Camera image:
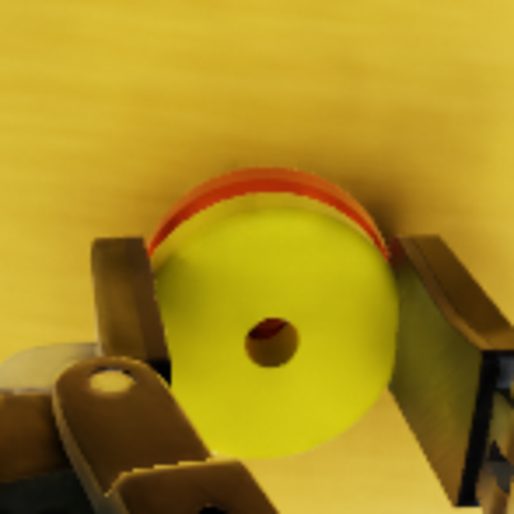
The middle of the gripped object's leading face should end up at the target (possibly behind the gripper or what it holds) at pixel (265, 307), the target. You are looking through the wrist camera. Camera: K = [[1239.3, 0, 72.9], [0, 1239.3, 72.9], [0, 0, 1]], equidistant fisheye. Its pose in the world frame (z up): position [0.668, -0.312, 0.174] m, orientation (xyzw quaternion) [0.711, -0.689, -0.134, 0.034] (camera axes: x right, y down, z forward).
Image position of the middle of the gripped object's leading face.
(261, 316)

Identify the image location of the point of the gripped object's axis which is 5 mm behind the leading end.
(267, 330)

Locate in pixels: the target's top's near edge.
(265, 184)

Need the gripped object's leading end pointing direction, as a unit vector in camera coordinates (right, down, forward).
[-0.02, -0.22, 0.98]

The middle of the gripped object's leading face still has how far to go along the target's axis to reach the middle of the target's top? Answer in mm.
3.3 mm

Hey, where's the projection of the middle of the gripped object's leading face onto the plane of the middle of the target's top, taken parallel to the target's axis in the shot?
(261, 306)

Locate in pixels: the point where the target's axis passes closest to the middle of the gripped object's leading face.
(265, 317)

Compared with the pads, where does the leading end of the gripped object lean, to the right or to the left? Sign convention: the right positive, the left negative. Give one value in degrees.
0.9

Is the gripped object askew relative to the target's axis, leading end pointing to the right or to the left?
Left

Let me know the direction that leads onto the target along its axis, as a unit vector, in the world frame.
[0.00, 0.00, -1.00]

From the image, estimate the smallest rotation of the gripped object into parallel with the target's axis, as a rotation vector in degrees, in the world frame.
[-10, -1, 0]

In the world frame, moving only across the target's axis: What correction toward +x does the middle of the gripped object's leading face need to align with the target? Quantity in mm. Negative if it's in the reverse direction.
-0.1

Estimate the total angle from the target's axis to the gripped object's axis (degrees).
9.6°
